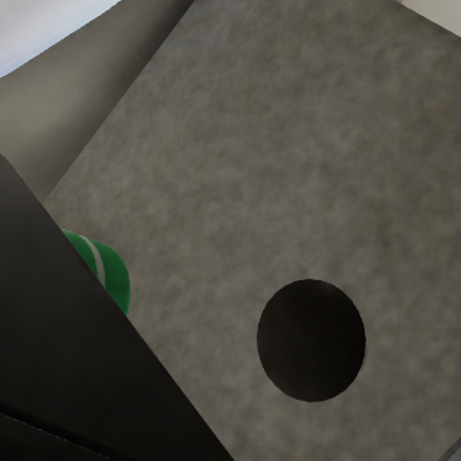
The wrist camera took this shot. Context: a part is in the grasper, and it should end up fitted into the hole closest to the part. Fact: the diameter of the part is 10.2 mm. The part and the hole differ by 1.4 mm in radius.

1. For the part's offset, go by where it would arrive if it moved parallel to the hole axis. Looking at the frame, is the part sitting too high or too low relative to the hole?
Too low

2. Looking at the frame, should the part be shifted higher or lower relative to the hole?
Higher

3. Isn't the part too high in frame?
No

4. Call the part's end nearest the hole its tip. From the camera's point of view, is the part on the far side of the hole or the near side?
The far side

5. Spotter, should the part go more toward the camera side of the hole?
Yes

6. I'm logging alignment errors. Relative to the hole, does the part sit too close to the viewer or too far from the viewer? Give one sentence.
It sits too far from the viewer.
